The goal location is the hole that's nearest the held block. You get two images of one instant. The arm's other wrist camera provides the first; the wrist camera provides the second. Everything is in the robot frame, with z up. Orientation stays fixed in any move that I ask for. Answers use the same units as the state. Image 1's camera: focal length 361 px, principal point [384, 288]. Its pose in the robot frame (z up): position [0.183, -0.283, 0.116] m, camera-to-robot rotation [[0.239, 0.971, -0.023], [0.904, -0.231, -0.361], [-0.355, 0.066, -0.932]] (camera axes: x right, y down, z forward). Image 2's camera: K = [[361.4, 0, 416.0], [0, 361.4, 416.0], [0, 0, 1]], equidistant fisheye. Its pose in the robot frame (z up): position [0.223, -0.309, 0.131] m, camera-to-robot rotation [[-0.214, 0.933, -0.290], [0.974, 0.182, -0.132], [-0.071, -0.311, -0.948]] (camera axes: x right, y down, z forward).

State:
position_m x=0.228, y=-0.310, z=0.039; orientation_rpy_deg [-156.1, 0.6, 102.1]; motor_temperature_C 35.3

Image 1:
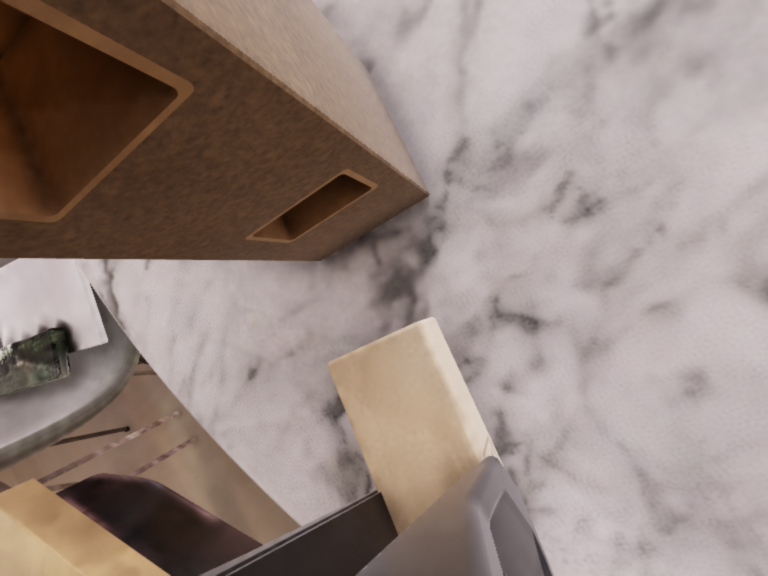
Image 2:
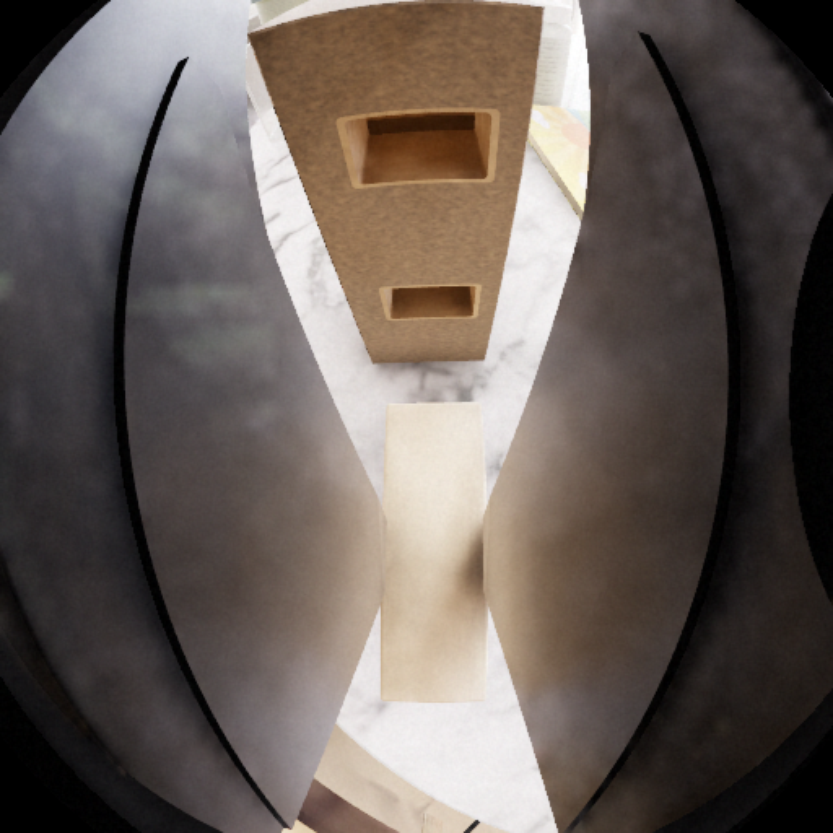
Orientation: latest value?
[-156.1, 0.6, 102.1]
